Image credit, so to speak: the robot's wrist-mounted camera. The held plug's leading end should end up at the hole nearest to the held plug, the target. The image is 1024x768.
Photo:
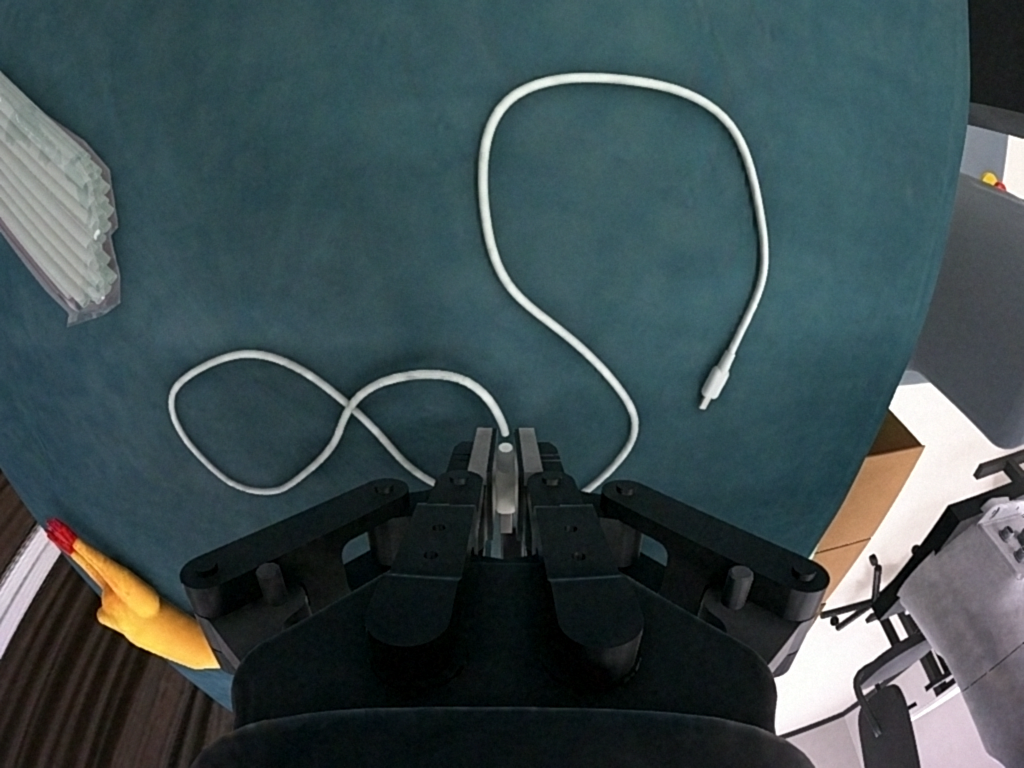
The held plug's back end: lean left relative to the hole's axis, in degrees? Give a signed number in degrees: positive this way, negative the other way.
-1
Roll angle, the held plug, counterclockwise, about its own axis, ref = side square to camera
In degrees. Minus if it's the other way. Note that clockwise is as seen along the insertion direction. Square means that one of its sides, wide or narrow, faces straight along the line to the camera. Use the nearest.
2
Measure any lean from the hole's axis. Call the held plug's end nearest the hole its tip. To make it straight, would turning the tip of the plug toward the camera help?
Yes
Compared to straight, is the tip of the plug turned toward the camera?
No
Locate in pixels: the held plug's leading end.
(505, 519)
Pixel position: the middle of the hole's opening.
(512, 543)
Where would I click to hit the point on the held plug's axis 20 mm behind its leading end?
(505, 483)
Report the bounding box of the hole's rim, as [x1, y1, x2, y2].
[501, 527, 523, 560]
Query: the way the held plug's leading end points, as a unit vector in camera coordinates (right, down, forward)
[-0.01, 0.80, 0.61]
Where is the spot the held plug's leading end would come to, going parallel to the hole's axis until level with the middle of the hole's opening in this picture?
(505, 543)
